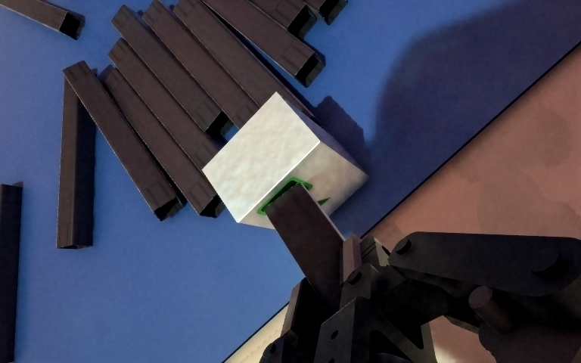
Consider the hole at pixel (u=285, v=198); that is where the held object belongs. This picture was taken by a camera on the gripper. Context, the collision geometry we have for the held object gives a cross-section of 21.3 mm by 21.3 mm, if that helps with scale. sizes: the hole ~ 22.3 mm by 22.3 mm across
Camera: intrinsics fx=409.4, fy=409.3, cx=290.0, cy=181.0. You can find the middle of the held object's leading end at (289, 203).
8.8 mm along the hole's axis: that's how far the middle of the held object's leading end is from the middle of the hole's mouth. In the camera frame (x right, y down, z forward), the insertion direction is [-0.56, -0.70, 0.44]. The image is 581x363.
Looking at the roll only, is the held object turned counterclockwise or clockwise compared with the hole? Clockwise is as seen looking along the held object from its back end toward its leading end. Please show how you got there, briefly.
Across its leading end, its midline runs from (271, 217) to (307, 189)
Matched to the hole, that would run from (273, 218) to (305, 188)
So it's rolled about 10° clockwise
So: Clockwise
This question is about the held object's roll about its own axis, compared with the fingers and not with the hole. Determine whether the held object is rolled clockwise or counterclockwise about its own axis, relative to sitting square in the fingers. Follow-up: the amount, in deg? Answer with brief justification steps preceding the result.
Across its leading end, its midline runs from (271, 217) to (307, 189)
Square in the fingers, that would run from (274, 218) to (304, 187)
So it's rolled about 14° clockwise
So: 14° clockwise
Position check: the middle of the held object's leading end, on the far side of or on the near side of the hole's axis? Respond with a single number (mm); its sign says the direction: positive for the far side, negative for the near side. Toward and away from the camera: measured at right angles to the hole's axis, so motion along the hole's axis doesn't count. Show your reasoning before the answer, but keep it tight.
Leading end at (289, 203), hole at (285, 198)
Gap along the axis ≈ 8.8 mm
Pushed straight in, it lands at (279, 190)
Its miss has a component of 11.0 px to the near side
Scale that way ≈ 0.87 px/mm
Offset = 11.0 / 0.87 = 12.6 mm
So: -12.6
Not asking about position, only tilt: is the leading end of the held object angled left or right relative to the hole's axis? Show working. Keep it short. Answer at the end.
Leading end at (289, 203)
30 mm back along its center line: (323, 253)
If it were straight, that would be at (327, 253)
The difference has a component of 2.9 px left
At about 2.3 px/mm, that's 2.9 / 2.3 = 1.3 mm
Its back end leans asin(1.3 / 30) = 2° that way, so its leading end points right
So: Right
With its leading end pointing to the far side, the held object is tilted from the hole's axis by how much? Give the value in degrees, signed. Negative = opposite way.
6
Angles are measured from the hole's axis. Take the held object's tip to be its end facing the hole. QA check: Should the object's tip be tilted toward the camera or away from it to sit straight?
The tip should be tilted 6° toward the camera.
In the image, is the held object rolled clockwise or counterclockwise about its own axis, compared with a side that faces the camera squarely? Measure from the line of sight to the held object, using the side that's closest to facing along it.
Counterclockwise
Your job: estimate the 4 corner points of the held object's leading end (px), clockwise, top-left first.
(261, 209), (299, 180), (314, 197), (280, 223)
